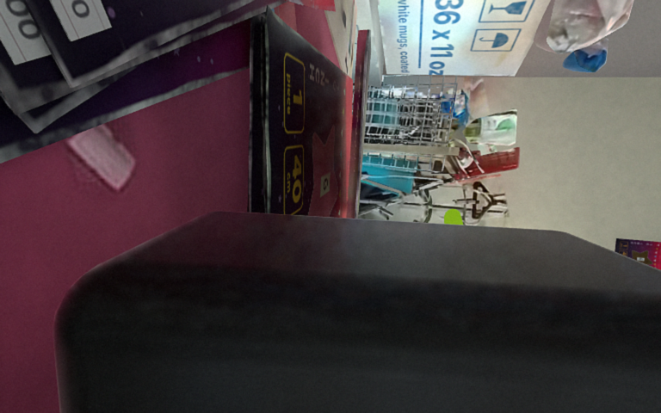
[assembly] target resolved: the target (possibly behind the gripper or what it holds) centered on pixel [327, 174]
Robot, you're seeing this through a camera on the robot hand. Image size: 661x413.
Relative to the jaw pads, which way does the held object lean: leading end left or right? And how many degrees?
Unclear from this view: probably between 127° left and 65° left. I'd look again from closer, or from another side.
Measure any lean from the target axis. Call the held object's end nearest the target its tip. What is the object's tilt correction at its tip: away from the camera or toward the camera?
The tip needs 10° away from the camera.
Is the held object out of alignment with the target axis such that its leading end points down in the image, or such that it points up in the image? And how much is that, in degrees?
0°
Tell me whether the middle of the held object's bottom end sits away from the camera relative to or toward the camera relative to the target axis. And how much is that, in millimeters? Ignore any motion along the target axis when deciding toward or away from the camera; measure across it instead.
Can't tell exactly from this view: somewhere between 45 mm toward and 29 mm toward. I'd look again from closer, or from another side.
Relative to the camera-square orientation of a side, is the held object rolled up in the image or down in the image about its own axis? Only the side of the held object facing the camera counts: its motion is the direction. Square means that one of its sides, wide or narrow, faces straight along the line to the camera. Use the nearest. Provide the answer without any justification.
down
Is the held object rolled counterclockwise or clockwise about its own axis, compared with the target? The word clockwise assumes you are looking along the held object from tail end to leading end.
counterclockwise
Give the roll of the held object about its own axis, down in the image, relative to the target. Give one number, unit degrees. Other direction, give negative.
14
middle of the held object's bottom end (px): (350, 169)
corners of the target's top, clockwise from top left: (274, 7), (353, 79), (347, 237), (275, 358)
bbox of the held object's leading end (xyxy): [337, 29, 364, 411]
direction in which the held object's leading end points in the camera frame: [-1.00, -0.06, 0.04]
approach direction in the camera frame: [-0.98, -0.07, 0.20]
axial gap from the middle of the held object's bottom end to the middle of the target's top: 24 mm
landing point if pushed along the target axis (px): (317, 168)
